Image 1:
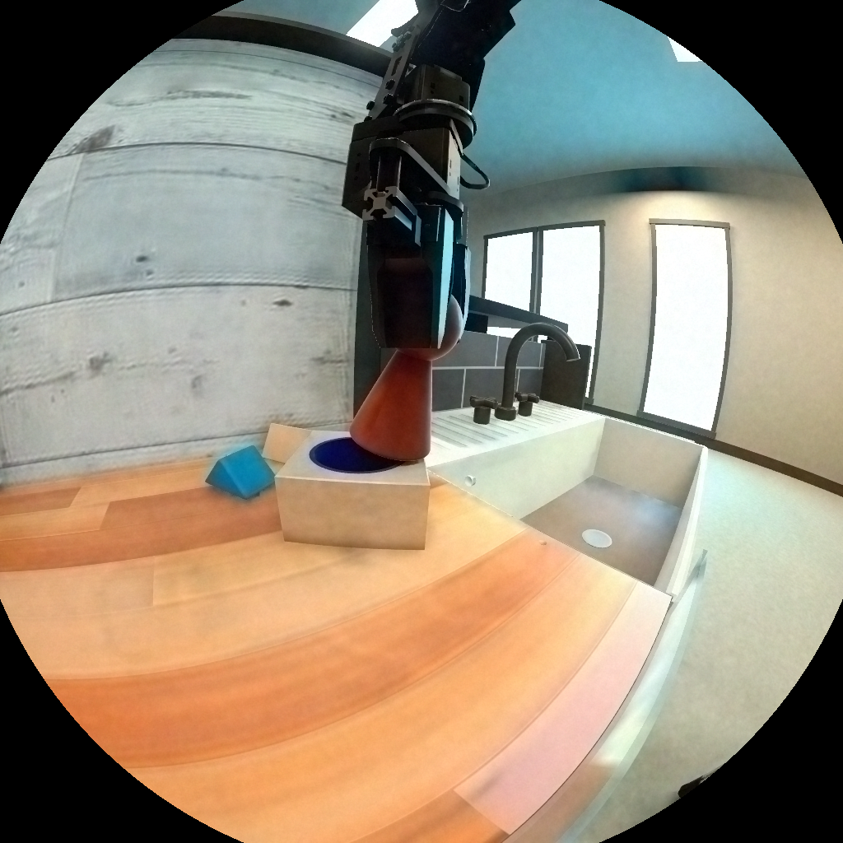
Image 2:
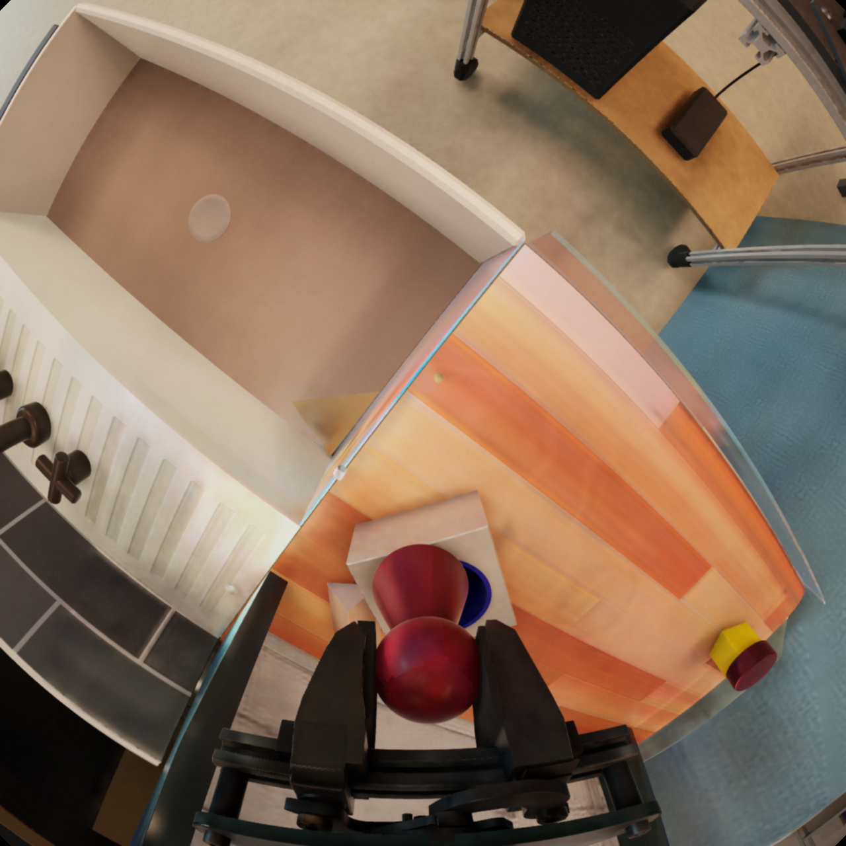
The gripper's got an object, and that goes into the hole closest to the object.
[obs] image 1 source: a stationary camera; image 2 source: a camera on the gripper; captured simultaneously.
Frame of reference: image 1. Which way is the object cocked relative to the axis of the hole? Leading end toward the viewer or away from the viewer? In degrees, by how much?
7° away
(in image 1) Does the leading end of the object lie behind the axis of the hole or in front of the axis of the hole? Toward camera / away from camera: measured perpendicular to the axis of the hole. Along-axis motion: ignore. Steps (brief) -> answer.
Image 1: leading end at [389, 439], hole at [358, 452]
Image 2: leading end at [420, 587], hole at [439, 599]
Let g be the gap along the axis, d the offset away from image 1's camera, and s the offset to the right in image 1
s ≈ 14.2 mm
In image 1 it looks 5.8 mm out along the axis: 0.93 g + 0.36 d - 0.02 s = 5.8
In image 2 it looks -7.2 mm across the axis (right is positive): -0.95 d - 0.3 s = -7.2
Solving: g = 5.3 mm, d = 3.1 mm
=> behind
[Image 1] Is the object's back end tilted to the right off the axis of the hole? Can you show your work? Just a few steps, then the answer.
Leading end at [389, 439]
30 mm back along its center line: [407, 379]
If it were straight, that would be at [392, 375]
The difference has a component of 15.0 px to the right
At about 2.28 px/mm, that's 15.0 / 2.28 = 6.6 mm
Its back end leans asin(6.6 / 30) = 13° that way, so its leading end points to the left
=> yes
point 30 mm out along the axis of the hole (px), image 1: [359, 387]
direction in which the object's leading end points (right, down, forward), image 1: [-0.29, 0.90, 0.33]
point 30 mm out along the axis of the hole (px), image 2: [443, 650]
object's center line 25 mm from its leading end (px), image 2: [422, 617]
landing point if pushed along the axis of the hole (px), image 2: [420, 578]
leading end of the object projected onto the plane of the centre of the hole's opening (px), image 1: [389, 450]
